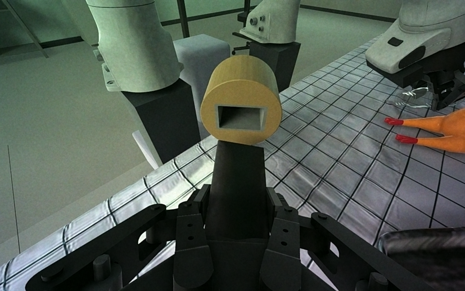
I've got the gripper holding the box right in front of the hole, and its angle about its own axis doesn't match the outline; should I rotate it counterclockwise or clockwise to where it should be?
Rotate it 9.4° counterclockwise.

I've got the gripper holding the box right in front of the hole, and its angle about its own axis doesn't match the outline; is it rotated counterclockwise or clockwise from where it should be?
It's rotated 9.4° clockwise from where it should be.

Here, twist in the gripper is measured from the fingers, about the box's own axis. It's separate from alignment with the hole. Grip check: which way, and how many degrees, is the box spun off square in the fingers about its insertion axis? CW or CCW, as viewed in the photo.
CW 10.1°

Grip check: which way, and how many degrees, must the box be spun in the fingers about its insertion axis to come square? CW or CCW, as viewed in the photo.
CCW 10.1°

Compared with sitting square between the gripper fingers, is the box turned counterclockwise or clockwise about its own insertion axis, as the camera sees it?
Clockwise

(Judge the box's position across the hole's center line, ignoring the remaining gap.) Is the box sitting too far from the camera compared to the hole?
Yes

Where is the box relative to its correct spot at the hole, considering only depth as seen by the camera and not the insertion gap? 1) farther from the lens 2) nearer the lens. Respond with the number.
1

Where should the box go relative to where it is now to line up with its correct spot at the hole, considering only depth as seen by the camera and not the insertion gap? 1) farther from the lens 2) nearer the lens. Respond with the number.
2
